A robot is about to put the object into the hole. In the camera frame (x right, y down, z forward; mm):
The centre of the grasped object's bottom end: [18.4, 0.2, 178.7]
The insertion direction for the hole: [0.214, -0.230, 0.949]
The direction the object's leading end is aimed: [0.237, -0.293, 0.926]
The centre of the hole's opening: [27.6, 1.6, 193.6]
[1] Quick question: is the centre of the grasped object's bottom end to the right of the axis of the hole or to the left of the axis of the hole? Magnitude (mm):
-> Left, 6.0 mm
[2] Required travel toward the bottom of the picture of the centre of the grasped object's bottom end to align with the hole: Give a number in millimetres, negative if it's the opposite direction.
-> 4.8
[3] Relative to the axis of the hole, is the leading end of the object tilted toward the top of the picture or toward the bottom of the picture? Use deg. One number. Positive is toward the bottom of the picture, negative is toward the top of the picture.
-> -3.8
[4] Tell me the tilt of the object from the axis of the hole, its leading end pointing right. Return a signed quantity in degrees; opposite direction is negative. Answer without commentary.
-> 1.4
